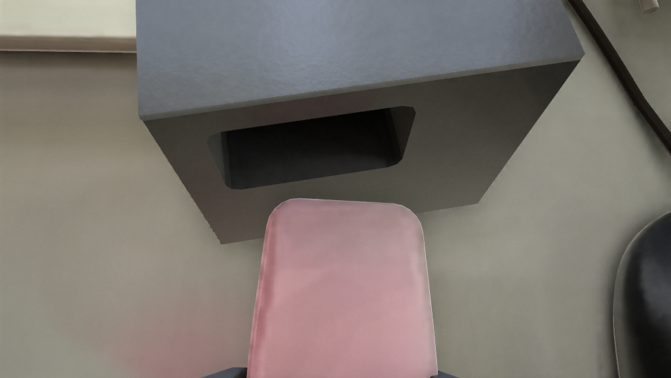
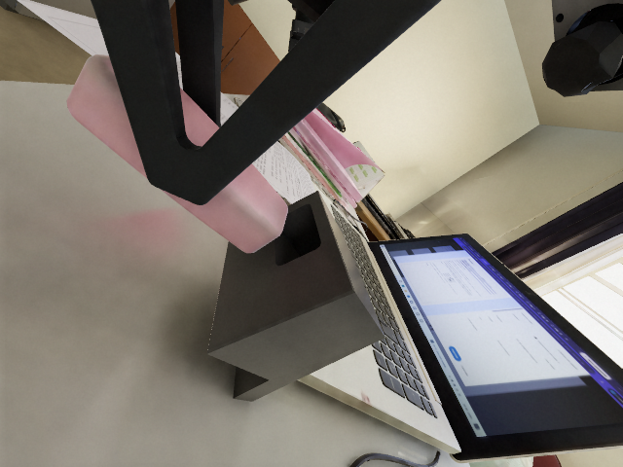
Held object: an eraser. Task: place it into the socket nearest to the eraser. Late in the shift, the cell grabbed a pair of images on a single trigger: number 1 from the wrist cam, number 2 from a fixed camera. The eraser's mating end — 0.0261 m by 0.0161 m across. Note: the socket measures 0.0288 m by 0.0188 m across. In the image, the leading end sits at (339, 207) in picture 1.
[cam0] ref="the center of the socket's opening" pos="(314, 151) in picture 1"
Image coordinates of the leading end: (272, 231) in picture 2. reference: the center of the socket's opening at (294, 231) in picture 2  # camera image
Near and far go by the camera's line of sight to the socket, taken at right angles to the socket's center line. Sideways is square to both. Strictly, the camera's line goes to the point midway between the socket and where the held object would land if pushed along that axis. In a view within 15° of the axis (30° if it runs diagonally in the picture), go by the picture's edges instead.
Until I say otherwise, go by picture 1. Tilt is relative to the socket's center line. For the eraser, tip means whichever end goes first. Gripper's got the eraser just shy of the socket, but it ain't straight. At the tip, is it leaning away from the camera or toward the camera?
Toward

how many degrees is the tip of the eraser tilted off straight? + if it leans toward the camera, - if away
+10°

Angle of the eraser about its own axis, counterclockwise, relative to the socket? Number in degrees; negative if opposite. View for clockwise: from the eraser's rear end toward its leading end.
-7

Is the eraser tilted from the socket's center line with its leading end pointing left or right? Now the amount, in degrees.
11° right

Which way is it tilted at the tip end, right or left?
right

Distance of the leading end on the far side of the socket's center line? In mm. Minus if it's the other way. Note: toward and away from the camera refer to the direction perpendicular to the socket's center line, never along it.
6.2

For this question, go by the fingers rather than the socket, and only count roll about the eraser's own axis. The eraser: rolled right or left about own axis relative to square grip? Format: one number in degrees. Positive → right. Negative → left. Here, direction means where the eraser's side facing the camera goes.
8

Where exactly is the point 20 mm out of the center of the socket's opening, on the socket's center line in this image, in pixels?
(337, 283)

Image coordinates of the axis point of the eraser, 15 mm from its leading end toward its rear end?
(338, 307)

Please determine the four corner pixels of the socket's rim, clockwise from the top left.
(202, 134), (418, 103), (400, 165), (228, 191)

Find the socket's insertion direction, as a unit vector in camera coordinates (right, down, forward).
[-0.17, -0.91, 0.39]

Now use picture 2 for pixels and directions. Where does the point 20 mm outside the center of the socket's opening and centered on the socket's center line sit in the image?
(266, 194)

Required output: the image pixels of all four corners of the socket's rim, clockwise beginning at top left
(273, 220), (310, 202), (322, 246), (275, 268)

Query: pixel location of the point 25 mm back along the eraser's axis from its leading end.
(219, 181)

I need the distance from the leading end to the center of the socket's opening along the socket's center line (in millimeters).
7.0

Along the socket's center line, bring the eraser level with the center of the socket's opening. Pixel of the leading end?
(282, 242)

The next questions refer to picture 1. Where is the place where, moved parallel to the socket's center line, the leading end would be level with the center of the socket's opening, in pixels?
(331, 167)
